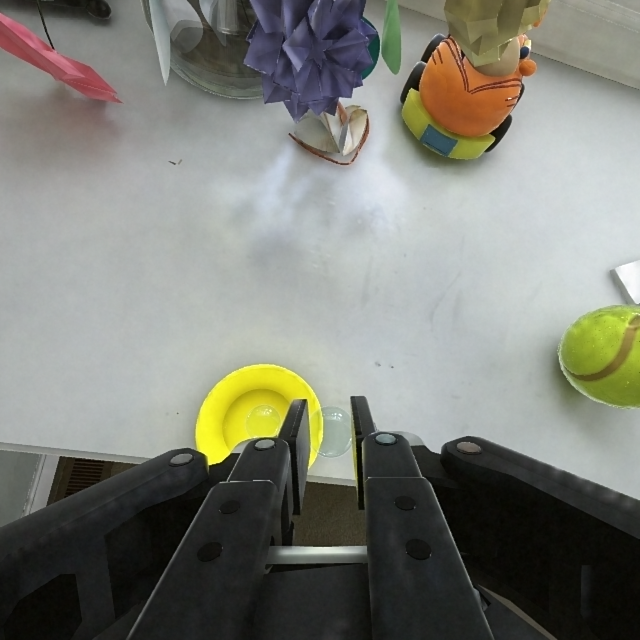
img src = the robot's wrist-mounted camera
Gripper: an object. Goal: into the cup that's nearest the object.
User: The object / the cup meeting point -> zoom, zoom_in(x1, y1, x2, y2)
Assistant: zoom_in(130, 230, 490, 590)
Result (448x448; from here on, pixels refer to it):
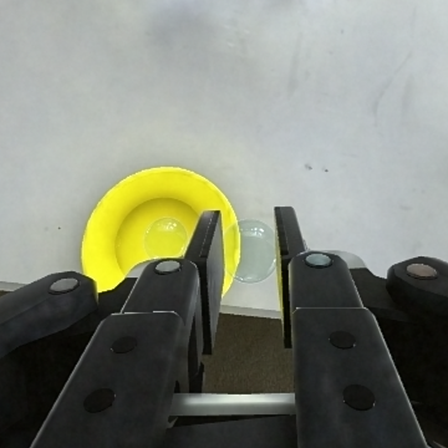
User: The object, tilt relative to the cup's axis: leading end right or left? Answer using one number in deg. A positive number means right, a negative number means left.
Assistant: 15.0
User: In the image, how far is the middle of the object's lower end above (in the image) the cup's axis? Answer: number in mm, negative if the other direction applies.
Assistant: -0.5
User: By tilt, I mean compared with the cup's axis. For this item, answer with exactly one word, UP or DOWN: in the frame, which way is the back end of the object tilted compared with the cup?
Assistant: DOWN
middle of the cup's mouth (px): (164, 245)
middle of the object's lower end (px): (249, 249)
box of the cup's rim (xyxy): [87, 172, 235, 325]
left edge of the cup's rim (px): (87, 245)
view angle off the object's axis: 9.7°
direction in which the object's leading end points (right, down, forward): [0.06, 0.16, 0.99]
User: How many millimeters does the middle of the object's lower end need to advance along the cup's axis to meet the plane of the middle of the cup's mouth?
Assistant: Unclear when looking along the axis: roughly 28 to 45 mm. A side view would help.
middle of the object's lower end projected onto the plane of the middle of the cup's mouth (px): (231, 246)
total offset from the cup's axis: 25.6 mm
